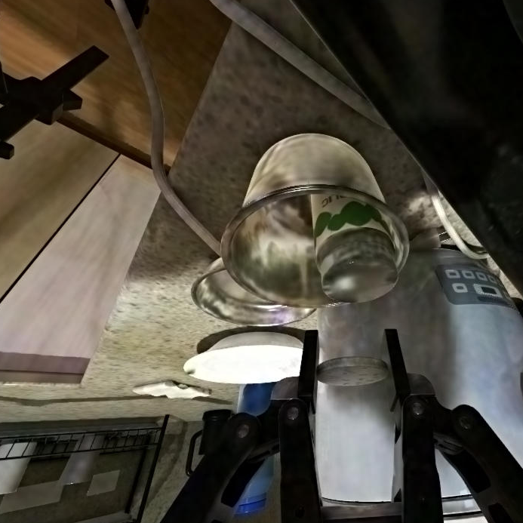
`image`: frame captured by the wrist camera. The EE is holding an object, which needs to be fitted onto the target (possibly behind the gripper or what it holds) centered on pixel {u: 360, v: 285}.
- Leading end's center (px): (351, 367)
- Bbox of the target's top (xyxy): [322, 260, 398, 303]
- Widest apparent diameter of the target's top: 77 px
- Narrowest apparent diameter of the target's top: 42 px
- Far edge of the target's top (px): (362, 303)
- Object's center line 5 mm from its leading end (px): (352, 377)
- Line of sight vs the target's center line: 58°
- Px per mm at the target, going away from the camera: 1.0
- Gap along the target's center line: 0.0345 m
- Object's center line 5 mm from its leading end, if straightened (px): (353, 377)
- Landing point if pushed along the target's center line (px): (344, 311)
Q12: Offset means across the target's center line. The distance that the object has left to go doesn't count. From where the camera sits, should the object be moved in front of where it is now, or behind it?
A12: in front
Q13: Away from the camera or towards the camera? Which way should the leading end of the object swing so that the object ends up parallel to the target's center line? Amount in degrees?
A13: Towards, 3°
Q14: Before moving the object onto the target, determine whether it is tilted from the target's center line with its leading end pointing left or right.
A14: Right
